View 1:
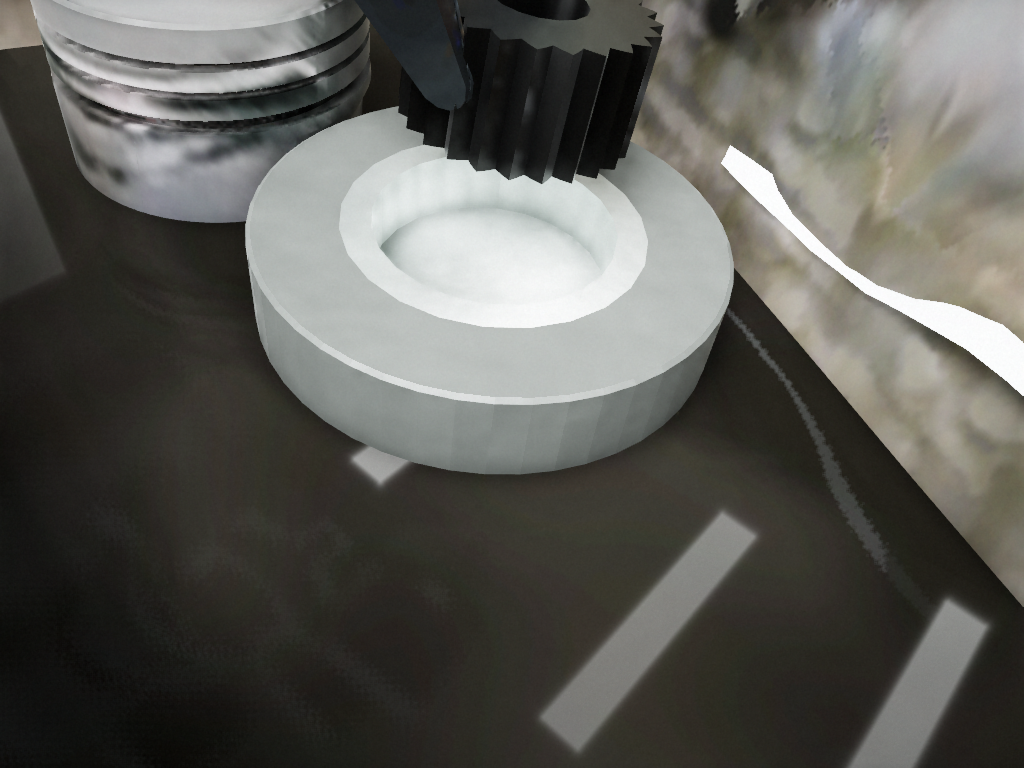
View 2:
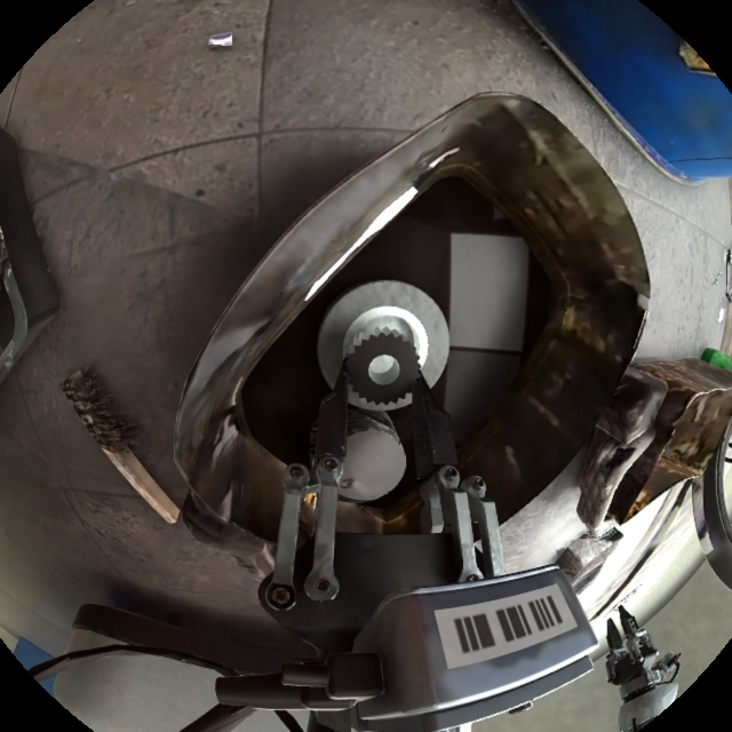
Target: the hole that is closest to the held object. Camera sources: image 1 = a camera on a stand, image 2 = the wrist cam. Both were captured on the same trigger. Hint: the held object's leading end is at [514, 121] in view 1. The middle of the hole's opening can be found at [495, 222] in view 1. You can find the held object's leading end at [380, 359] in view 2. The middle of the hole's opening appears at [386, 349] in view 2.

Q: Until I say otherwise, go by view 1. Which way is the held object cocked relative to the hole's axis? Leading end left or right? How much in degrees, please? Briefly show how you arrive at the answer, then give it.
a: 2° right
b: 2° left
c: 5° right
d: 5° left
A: Leading end at [514, 121]
10 mm back along its center line: [526, 64]
If it were straight, that would be at [521, 65]
The difference has a component of 5.0 px right
At about 6.22 px/mm, that's 5.0 / 6.22 = 0.8 mm
Its back end leans asin(0.8 / 10) = 5° that way, so its leading end points left
Final answer: d
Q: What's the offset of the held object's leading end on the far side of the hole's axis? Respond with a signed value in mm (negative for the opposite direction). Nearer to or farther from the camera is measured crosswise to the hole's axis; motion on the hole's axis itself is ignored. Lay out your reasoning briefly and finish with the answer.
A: View 1: leading end at [514, 121], hole at [495, 222]
View 2: leading end at [380, 359], hole at [386, 349]
Let g be the gap along the axis, d the offset away from view 1's camera, and s the offset to the right in view 1
s ≈ 1.1 mm
In view 1 it looks 17.0 mm out along the axis: 0.81 g + 0.59 d = 17.0
In view 2 it looks -6.5 mm across the axis (right is positive): -0.95 d + 0.3 s = -6.5
Solving: g = 15.8 mm, d = 7.2 mm
Final answer: 7.2
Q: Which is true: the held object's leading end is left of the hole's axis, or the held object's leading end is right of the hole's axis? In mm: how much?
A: Right, 1.1 mm
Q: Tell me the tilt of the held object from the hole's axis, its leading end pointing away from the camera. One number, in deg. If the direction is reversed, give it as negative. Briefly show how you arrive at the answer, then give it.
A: Leading end at [514, 121]
10 mm back along its center line: [526, 64]
If it were straight, that would be at [521, 65]
The difference has a component of 1.9 px away from the camera
At about 2.93 px/mm, that's 1.9 / 2.93 = 0.6 mm
Its back end leans asin(0.6 / 10) = 3° that way, so its leading end points toward the camera
Final answer: -3
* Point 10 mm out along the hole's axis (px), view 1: [501, 173]
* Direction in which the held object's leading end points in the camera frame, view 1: [-0.19, 0.72, 0.67]
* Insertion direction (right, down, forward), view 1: [-0.11, 0.68, 0.72]
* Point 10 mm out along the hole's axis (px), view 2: [390, 354]
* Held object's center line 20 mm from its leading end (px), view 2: [384, 369]
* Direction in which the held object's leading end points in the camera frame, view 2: [-0.06, -0.27, 0.96]
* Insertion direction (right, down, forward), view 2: [-0.15, -0.32, 0.94]
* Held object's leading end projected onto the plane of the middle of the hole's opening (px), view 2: [375, 352]
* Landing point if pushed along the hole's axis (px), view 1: [504, 199]
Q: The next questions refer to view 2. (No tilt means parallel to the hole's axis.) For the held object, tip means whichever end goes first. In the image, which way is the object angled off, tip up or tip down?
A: Tip down
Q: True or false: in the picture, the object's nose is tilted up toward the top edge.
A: False
